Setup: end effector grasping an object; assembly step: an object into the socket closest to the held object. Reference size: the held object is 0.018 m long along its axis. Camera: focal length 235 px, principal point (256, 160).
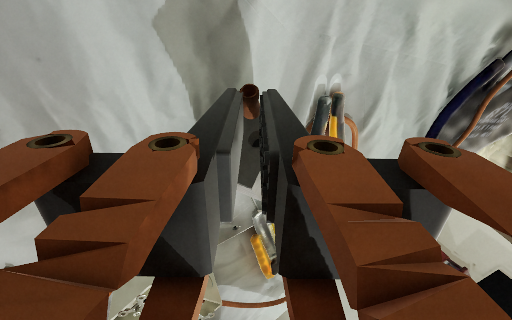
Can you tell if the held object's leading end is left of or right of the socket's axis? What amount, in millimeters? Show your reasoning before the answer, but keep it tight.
Leading end at (252, 113), socket at (257, 138)
Gap along the axis ≈ 22.0 mm
Pushed straight in, it lands at (259, 133)
Its miss has a component of 3.8 px right
Scale that way ≈ 1.73 px/mm
Offset = 3.8 / 1.73 = 2.2 mm
So: right, 2.2 mm
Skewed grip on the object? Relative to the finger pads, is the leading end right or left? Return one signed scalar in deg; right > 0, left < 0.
5
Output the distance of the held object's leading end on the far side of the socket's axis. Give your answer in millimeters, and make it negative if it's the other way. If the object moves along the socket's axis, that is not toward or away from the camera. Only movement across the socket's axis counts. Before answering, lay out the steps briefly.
Leading end at (252, 113), socket at (257, 138)
Gap along the axis ≈ 22.0 mm
Pushed straight in, it lands at (259, 133)
Its miss has a component of 4.5 px away from the camera
Scale that way ≈ 1.53 px/mm
Offset = 4.5 / 1.53 = 2.9 mm
So: 2.9
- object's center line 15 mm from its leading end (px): (249, 94)
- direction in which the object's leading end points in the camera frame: [0.06, 0.36, 0.93]
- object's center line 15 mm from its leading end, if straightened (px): (245, 94)
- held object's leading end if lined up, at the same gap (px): (249, 119)
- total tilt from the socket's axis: 7°
